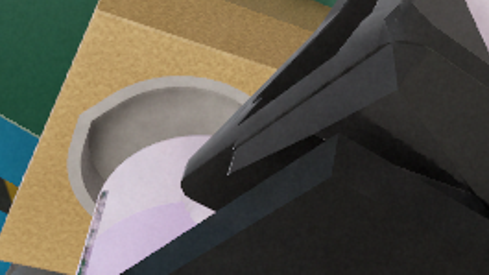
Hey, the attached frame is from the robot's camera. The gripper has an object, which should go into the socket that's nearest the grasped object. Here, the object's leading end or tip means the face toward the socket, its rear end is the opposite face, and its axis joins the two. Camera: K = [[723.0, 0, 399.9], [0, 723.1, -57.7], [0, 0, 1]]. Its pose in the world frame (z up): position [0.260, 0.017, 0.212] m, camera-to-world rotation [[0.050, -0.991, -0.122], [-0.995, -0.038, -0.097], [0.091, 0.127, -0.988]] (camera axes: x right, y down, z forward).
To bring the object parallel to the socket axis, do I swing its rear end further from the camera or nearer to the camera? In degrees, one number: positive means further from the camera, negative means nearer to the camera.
-1
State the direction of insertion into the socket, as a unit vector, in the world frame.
[0.26, 0.12, -0.96]
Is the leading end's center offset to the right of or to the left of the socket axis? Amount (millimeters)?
Right, 8.5 mm
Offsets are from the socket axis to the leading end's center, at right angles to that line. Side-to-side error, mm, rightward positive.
8.5 mm
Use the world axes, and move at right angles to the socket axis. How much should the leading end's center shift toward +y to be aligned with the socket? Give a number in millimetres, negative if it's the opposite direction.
9.5
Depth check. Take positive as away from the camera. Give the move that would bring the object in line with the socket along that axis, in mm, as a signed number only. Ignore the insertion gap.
+10.1
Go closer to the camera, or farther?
Farther.
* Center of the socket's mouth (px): (178,164)
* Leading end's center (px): (199,210)
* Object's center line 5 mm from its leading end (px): (197,221)
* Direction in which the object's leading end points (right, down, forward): [-0.17, -0.40, 0.90]
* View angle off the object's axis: 44°
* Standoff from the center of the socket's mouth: 34.8 mm
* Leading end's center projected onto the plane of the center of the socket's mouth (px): (204,142)
